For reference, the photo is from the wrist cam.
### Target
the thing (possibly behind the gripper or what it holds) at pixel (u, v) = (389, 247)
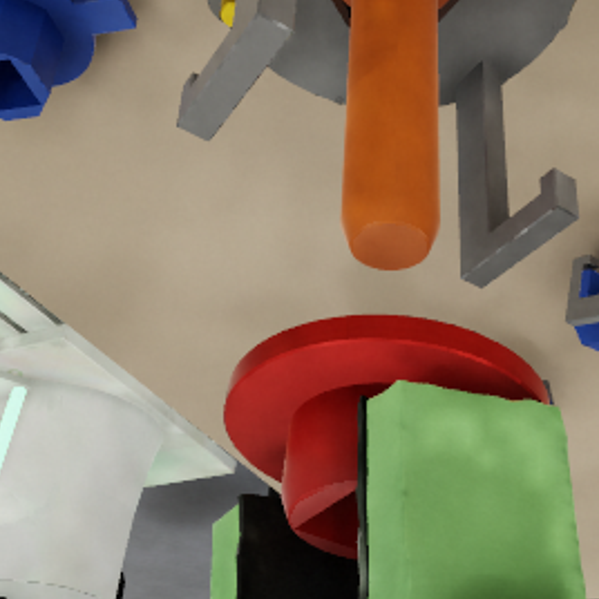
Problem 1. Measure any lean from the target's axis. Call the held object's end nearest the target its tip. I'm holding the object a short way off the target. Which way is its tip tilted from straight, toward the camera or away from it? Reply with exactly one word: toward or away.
away
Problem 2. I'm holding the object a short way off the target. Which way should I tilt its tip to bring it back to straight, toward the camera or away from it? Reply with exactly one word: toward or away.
toward
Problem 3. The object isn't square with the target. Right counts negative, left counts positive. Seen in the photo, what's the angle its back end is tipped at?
2°
